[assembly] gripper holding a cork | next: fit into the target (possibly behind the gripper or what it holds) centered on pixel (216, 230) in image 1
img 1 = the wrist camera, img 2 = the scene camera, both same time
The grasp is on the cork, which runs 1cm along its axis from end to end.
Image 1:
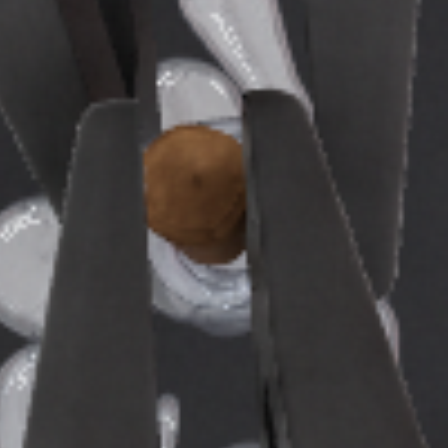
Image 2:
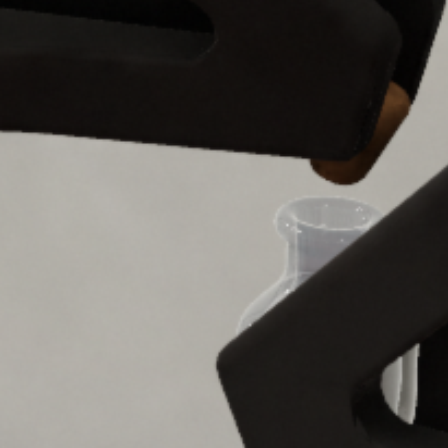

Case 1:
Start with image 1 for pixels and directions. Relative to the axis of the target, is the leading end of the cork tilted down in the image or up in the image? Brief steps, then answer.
Leading end at x=216, y=228
10 mm back along its center line: x=189, y=182
If it were straight, that would be at x=194, y=234
The difference has a component of 52.5 px up in the image
At about 16.96 px/mm, that's 52.5 / 16.96 = 3.1 mm
Its back end leans asin(3.1 / 10) = 18° that way, so its leading end points down in the image
Final answer: Down
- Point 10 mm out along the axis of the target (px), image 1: x=195, y=236
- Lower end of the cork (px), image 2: x=333, y=172
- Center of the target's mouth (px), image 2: x=332, y=214
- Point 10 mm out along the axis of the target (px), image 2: x=337, y=112
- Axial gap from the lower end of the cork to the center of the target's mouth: 4.3 mm
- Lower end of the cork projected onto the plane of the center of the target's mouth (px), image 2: x=331, y=216
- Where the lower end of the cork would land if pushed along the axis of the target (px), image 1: x=225, y=226
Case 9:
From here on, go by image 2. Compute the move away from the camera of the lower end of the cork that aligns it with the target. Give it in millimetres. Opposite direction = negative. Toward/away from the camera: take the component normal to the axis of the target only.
+0.6
